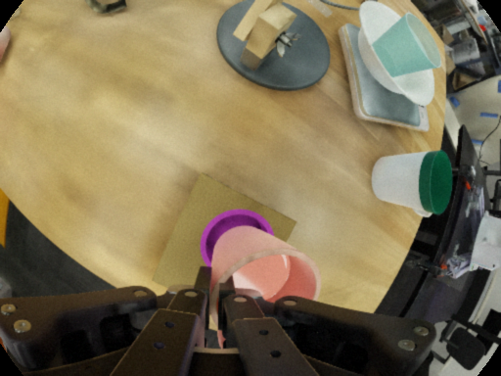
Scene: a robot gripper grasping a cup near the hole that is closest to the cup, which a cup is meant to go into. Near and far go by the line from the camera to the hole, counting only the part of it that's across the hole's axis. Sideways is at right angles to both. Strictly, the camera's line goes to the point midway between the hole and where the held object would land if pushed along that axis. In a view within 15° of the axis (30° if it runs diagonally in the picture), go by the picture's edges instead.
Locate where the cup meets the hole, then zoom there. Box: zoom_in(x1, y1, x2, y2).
zoom_in(140, 180, 290, 330)
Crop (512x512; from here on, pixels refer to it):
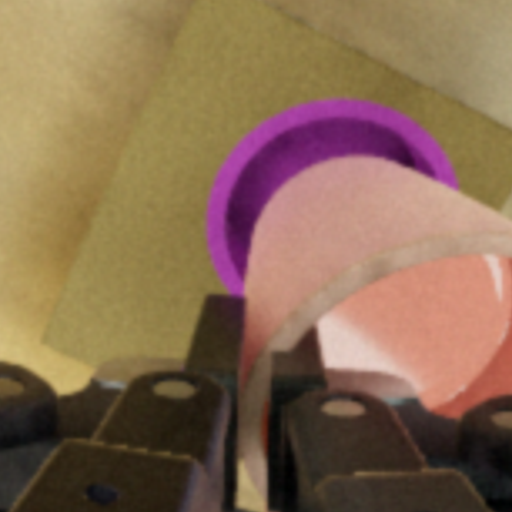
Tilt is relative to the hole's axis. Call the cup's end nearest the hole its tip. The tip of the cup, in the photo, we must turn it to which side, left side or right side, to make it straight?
right
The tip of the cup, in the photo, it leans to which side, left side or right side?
left
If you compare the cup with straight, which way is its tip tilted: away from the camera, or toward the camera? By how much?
Toward the camera, 3 degrees
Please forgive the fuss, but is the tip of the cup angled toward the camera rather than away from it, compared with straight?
Yes
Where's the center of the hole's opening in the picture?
[337, 226]
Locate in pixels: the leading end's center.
[350, 247]
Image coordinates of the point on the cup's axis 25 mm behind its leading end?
[377, 296]
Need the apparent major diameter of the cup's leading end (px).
197
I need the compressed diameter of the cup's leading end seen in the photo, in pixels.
173
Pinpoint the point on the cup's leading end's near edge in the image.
[311, 163]
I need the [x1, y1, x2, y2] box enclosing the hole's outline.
[225, 117, 444, 323]
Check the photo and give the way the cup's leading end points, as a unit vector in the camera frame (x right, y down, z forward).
[-0.26, -0.11, 0.96]
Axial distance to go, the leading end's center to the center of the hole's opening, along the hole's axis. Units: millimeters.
15.8 mm
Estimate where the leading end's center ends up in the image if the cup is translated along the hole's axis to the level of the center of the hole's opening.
[339, 224]
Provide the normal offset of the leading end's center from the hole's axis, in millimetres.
0.6
